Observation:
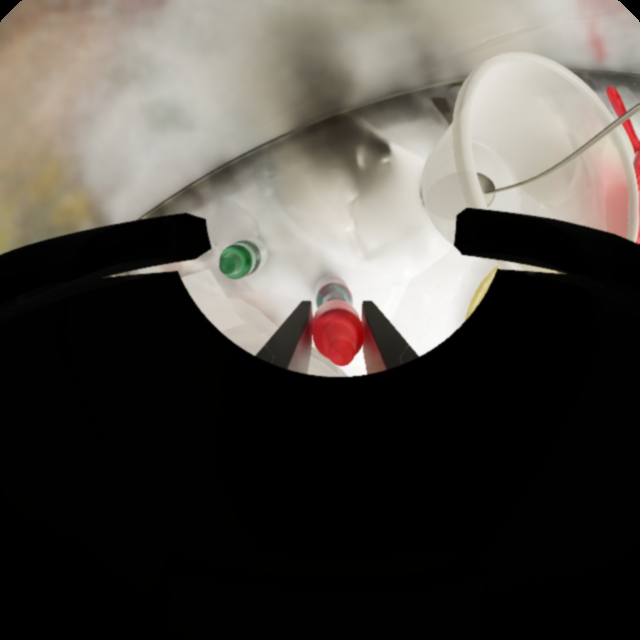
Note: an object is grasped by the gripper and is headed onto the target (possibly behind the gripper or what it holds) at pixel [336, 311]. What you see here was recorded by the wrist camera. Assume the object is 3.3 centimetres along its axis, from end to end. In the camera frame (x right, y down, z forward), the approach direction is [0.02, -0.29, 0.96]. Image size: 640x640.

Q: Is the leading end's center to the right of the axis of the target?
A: No

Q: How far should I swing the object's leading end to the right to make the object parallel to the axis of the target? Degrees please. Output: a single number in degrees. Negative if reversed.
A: -1

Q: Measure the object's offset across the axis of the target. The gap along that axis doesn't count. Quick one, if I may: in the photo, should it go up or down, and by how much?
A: Down, 5 mm

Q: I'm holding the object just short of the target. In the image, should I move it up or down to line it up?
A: down
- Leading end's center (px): (336, 323)
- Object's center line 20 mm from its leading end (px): (337, 339)
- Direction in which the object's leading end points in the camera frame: [0.04, -0.28, 0.96]
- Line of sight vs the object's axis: 17°
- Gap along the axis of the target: 39 mm
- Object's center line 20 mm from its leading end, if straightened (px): (338, 340)
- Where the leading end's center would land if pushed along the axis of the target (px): (334, 302)
